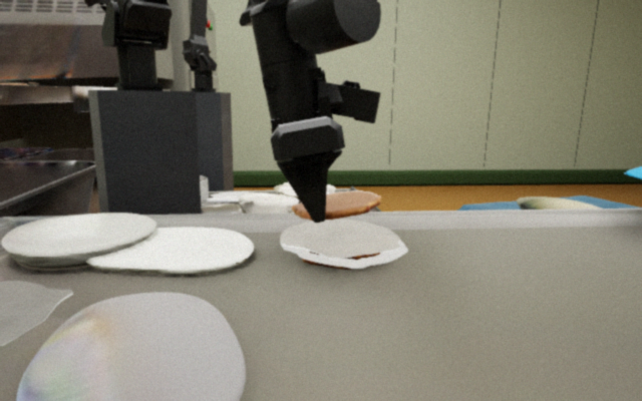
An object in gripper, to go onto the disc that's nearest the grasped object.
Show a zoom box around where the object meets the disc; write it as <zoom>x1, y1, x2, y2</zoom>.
<zoom>190, 140, 440, 390</zoom>
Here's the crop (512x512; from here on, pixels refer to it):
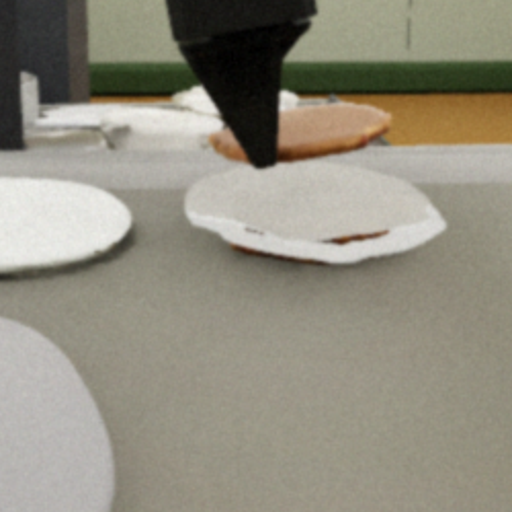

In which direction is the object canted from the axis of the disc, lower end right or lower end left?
Right

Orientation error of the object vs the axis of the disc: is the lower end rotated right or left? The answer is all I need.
Right

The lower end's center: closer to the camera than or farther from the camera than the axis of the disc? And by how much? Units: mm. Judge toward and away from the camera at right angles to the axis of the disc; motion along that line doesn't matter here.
Hard to tell from this view: probably between 2.0 mm farther and 17.0 mm farther. A closer look or another angle would help.

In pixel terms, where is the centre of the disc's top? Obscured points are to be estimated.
(307, 194)

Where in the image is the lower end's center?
(299, 138)

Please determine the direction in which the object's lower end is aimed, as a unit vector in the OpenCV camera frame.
[0.16, 0.96, 0.23]

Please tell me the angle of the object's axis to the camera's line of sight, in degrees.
76°

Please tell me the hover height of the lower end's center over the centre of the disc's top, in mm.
28.8 mm

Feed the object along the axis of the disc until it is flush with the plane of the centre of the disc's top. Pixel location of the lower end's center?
(298, 190)

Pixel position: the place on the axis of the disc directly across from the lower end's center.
(308, 141)
